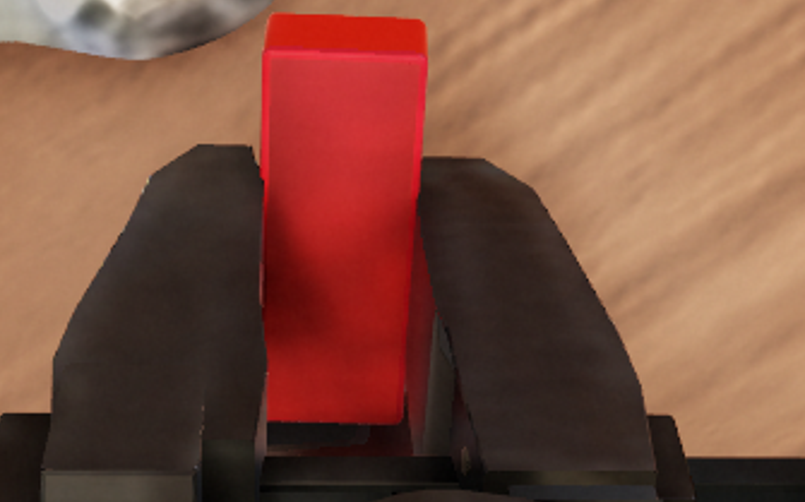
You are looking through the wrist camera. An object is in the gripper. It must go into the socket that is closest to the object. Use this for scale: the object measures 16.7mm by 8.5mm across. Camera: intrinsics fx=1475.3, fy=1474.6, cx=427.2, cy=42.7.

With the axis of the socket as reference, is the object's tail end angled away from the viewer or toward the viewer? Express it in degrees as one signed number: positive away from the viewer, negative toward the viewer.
1
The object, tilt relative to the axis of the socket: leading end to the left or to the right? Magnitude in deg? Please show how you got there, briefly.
Leading end at (330, 400)
30 mm back along its center line: (340, 187)
If it were straight, that would be at (271, 206)
The difference has a component of 71.7 px to the right
At about 9.53 px/mm, that's 71.7 / 9.53 = 7.5 mm
Its tail end leans asin(7.5 / 30) = 14° that way, so its leading end points to the left
=> 14 degrees left
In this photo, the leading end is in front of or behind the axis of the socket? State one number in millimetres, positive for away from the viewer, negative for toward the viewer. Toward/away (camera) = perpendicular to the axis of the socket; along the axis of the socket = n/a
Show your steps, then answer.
Leading end at (330, 400), socket at (281, 409)
Gap along the axis ≈ 2.6 mm
Pushed straight in, it lands at (335, 415)
Its miss has a component of 23.9 px toward the viewer
Scale that way ≈ 6.28 px/mm
Offset = 23.9 / 6.28 = 3.8 mm
=> -3.8
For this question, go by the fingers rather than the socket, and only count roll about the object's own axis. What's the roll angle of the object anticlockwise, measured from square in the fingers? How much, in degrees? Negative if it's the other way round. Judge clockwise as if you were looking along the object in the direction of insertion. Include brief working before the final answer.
Across its leading end, its midline runs from (258, 397) to (402, 402)
Square in the fingers, that would run from (258, 399) to (402, 400)
So it's rolled about 2° clockwise
=> -2
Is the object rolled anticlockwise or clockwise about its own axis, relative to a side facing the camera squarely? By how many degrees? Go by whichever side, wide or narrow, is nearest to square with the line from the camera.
0 degrees
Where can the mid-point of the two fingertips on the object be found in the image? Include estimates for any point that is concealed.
(336, 238)
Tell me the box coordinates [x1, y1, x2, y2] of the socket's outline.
[196, 368, 363, 451]
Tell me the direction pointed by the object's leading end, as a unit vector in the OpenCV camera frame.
[-0.07, 0.87, 0.49]
